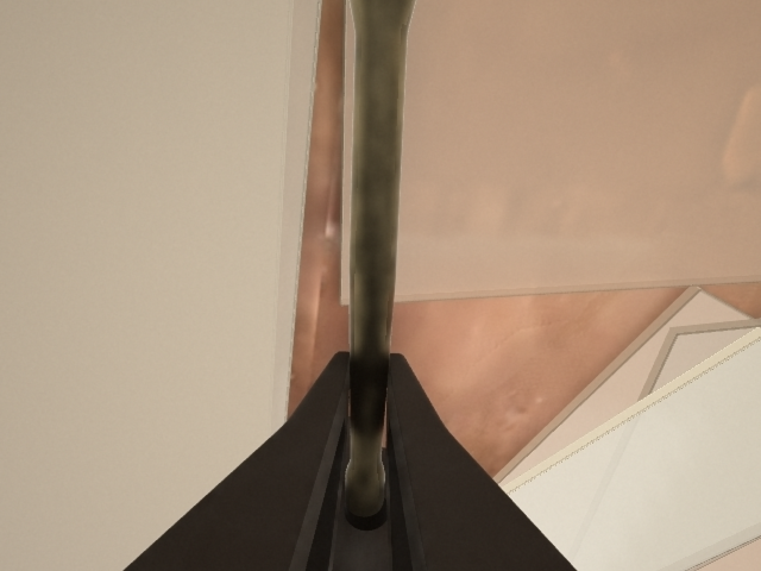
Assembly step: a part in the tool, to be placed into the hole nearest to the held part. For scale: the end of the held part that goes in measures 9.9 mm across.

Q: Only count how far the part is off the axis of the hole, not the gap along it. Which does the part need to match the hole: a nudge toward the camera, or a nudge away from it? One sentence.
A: It needs a nudge away from the camera.

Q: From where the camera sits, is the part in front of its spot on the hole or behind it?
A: in front

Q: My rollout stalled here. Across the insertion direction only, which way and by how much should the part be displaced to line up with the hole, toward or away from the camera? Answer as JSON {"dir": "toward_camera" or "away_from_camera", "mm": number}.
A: {"dir": "away_from_camera", "mm": 2}

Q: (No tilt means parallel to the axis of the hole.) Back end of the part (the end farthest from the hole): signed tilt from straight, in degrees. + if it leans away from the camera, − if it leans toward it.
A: 7°

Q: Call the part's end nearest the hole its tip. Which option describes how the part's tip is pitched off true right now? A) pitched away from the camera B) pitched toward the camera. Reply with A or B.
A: B

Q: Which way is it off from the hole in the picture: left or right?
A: Left

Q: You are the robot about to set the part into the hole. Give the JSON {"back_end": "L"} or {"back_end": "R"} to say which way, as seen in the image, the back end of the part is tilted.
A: {"back_end": "L"}

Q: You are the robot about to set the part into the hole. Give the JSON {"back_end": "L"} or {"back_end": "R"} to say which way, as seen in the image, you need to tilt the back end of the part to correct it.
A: {"back_end": "R"}

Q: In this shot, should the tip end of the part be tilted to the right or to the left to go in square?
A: It should be tilted to the left.
